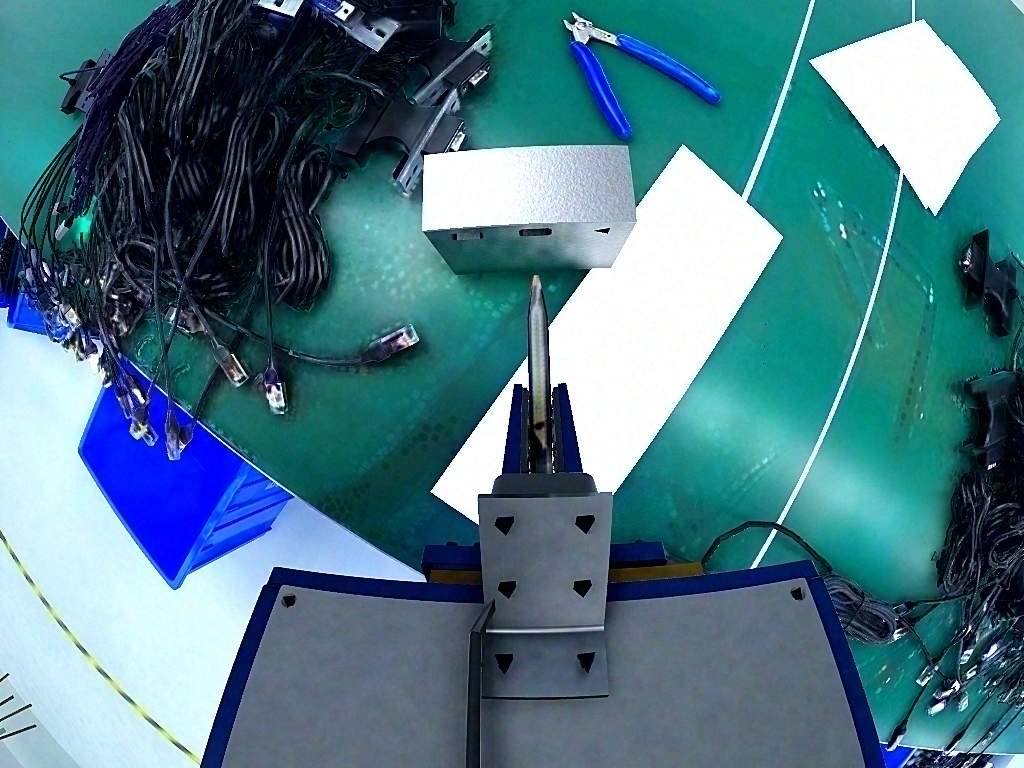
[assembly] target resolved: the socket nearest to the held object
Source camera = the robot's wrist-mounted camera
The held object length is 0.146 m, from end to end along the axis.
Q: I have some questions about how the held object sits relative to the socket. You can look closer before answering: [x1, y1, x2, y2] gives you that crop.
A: [460, 200, 610, 350]
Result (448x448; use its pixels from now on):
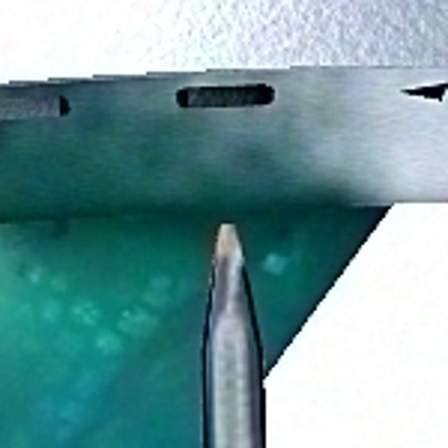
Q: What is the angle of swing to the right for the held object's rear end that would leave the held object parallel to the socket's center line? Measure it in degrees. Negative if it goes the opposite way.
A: 0
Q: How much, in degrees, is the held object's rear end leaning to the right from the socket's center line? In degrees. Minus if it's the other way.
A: 0
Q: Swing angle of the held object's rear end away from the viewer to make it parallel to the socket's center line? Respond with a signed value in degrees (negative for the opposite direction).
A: 0
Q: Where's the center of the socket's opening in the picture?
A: (225, 96)
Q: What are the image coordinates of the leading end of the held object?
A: (227, 225)
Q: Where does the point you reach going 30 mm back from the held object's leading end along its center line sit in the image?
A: (234, 416)
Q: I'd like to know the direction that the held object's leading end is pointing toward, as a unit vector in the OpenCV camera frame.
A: [-0.03, -1.00, 0.02]
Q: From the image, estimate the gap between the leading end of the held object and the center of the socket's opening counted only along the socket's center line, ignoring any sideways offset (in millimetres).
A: 22 mm
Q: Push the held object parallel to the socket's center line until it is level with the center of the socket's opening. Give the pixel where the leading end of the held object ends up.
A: (221, 93)
